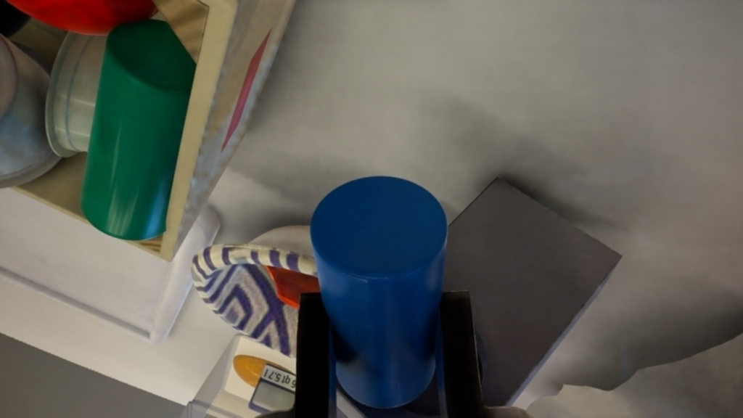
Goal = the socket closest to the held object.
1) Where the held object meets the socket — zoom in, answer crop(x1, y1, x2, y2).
crop(190, 58, 550, 418)
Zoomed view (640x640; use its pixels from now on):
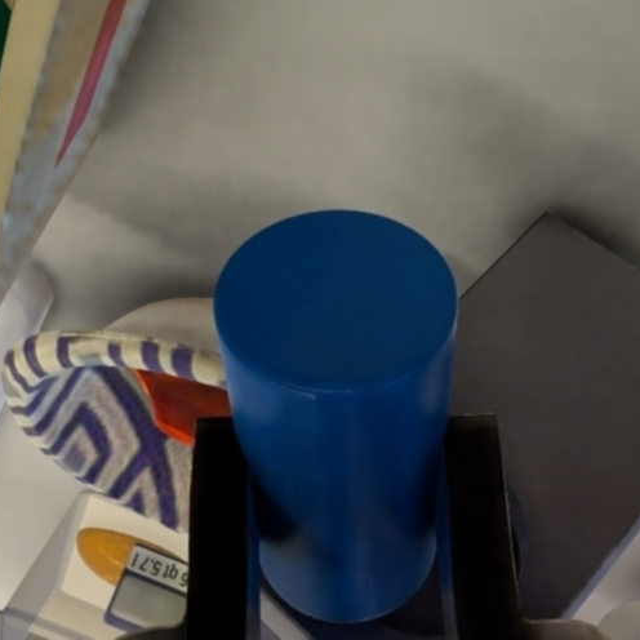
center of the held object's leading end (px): [346, 537]
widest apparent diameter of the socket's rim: 204 px
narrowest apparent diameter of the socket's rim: 194 px
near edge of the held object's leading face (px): [345, 624]
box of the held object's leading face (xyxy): [257, 461, 436, 624]
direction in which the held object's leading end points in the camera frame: [0.04, 0.69, 0.73]
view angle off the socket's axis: 20°
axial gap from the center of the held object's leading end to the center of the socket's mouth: 6 mm
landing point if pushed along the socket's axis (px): [347, 549]

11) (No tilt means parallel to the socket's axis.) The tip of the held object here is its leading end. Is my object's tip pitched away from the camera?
No.

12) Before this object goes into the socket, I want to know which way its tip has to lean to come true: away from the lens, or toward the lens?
Away from the lens

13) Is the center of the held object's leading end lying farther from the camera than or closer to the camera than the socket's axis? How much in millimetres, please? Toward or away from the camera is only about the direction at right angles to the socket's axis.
closer, 3 mm

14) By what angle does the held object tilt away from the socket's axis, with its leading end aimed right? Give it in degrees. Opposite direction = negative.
-1
